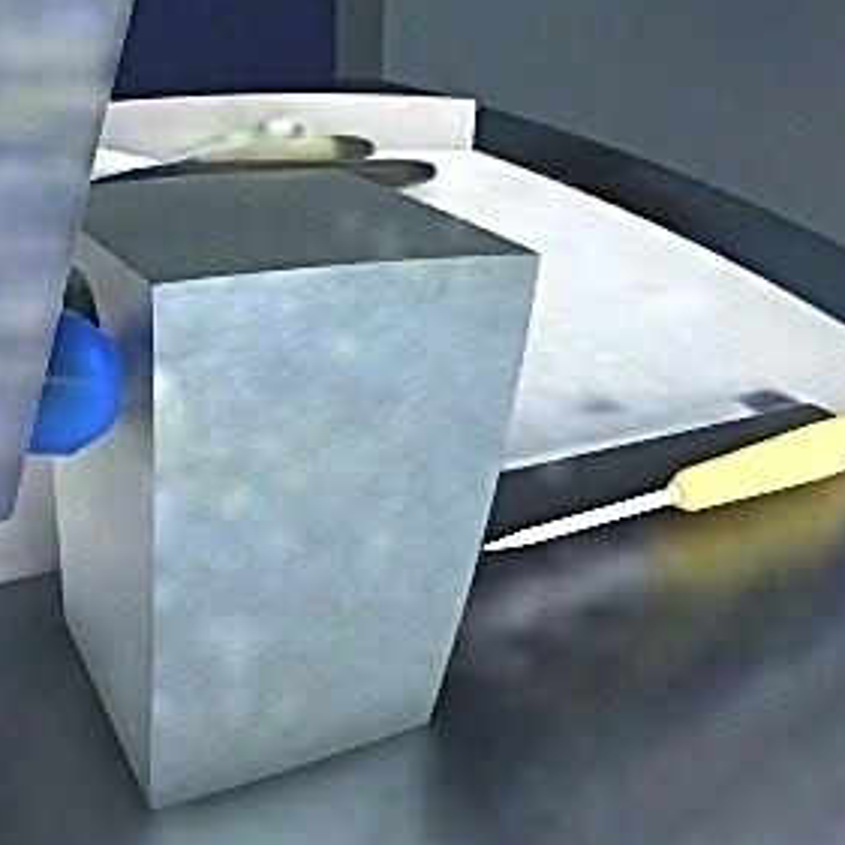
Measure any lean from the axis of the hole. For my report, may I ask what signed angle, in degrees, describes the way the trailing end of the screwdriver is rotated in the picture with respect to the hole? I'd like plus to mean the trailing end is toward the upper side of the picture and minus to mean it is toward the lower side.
+12°
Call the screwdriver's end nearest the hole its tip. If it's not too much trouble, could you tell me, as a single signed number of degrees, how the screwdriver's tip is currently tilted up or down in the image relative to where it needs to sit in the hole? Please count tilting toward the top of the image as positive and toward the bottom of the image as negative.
-12°
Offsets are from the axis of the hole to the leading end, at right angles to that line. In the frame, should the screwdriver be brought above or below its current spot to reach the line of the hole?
Above
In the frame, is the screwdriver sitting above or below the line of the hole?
Below
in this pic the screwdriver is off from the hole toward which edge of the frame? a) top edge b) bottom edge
b
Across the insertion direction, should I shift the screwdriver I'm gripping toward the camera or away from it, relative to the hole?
I should shift it away from the camera.
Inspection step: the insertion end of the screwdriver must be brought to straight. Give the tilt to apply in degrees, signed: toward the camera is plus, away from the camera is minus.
5°
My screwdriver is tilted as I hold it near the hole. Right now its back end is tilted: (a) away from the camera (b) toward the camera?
b
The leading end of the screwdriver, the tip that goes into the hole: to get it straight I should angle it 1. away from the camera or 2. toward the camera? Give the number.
2
